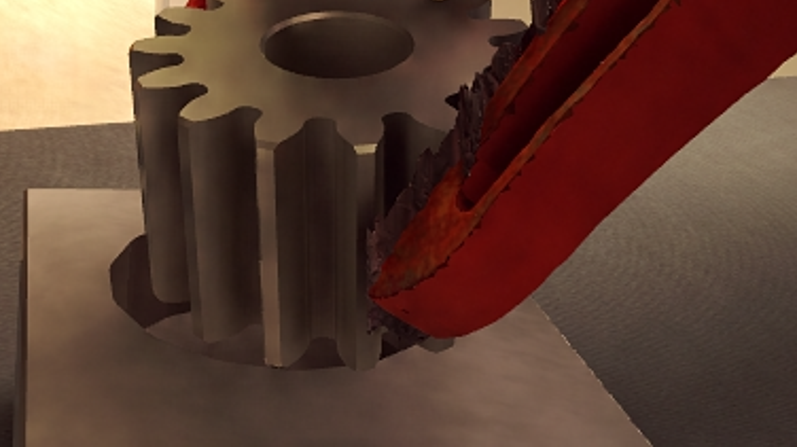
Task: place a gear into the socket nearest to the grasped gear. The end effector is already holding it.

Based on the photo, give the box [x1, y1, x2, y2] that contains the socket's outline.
[110, 212, 444, 370]
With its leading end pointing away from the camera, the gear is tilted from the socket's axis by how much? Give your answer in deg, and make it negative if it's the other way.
10.8
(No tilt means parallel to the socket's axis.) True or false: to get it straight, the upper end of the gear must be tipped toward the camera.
False
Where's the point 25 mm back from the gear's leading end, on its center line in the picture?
[337, 46]
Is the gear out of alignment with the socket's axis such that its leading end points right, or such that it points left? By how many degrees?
right, 6.4 degrees
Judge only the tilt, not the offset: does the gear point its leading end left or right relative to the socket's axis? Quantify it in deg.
right, 6.4 degrees
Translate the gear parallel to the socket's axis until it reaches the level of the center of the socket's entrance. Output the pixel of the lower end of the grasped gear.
[324, 354]
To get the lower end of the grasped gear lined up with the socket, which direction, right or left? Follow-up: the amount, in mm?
left, 6.5 mm
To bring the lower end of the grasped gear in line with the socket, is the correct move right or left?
left
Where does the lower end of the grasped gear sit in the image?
[338, 246]
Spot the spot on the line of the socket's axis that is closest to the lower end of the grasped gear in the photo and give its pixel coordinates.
[291, 182]
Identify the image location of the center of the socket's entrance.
[280, 280]
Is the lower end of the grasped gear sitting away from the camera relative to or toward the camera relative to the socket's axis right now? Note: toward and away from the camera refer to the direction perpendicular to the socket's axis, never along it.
toward
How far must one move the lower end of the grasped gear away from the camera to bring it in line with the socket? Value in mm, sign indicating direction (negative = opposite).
17.4
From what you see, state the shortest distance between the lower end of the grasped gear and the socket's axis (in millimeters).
18.6 mm
